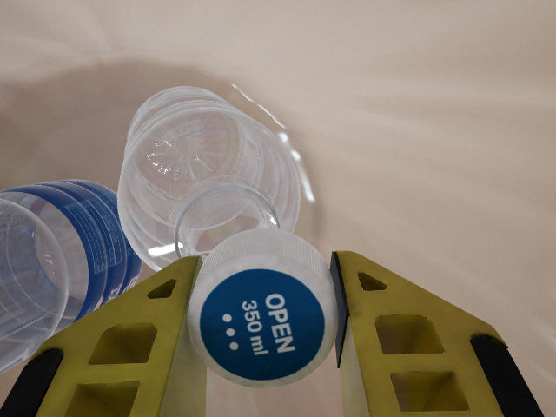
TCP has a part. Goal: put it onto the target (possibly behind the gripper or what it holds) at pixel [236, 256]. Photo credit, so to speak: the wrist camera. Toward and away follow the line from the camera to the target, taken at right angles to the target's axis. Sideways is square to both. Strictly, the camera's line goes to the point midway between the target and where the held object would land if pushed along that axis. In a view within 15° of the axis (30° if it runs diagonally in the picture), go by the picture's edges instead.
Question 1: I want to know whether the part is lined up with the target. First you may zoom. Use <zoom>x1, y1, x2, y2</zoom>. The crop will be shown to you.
<zoom>140, 120, 370, 350</zoom>
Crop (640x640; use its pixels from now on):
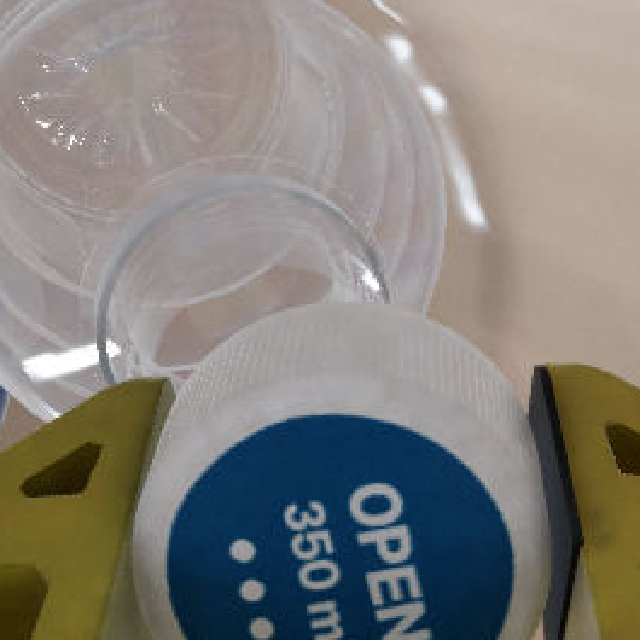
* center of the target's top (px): [269, 379]
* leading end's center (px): [348, 479]
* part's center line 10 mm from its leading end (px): [343, 541]
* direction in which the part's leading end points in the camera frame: [0.01, -0.29, 0.96]
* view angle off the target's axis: 26°
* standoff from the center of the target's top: 20.2 mm
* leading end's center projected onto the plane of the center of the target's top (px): [299, 379]
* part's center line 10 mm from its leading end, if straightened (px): [379, 542]
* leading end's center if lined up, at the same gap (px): [314, 479]
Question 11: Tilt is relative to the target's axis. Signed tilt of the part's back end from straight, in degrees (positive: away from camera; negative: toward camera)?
-7°
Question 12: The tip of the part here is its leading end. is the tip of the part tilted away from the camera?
yes
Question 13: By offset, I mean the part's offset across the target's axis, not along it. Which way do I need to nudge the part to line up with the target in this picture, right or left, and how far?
Left, 2.4 mm
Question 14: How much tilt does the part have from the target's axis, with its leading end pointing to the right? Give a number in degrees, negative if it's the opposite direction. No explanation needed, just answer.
14
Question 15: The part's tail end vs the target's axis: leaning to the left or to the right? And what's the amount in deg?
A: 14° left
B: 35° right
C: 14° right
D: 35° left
A
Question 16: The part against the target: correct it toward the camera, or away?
toward the camera
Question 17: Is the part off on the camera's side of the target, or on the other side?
the other side
